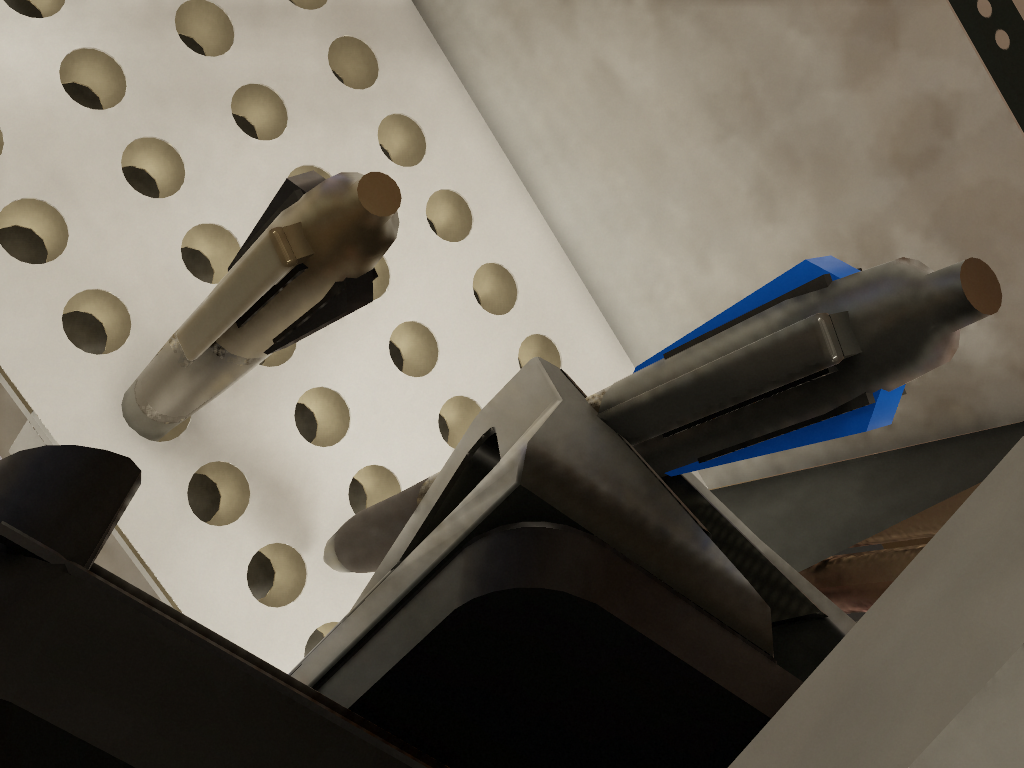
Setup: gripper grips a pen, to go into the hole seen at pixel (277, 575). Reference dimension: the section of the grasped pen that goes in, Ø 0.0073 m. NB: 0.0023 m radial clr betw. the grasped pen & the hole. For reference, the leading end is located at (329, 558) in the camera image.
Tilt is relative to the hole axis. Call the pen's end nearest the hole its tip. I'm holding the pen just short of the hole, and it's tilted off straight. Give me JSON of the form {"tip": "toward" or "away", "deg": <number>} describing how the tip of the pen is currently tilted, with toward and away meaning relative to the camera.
{"tip": "away", "deg": 3}
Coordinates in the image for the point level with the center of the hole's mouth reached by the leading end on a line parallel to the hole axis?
(310, 559)
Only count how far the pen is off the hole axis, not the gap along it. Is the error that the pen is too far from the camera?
Yes
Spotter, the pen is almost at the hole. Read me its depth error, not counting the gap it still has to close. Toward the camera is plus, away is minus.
-6.6 mm
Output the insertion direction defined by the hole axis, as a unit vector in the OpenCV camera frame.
[-0.54, 0.16, 0.82]
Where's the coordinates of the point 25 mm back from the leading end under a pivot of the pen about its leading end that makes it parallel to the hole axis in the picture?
(391, 554)
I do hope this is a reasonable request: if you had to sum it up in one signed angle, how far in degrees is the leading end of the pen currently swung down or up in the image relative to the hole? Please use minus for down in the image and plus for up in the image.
-7°
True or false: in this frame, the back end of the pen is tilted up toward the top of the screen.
True
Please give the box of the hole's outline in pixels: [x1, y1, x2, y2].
[246, 543, 307, 607]
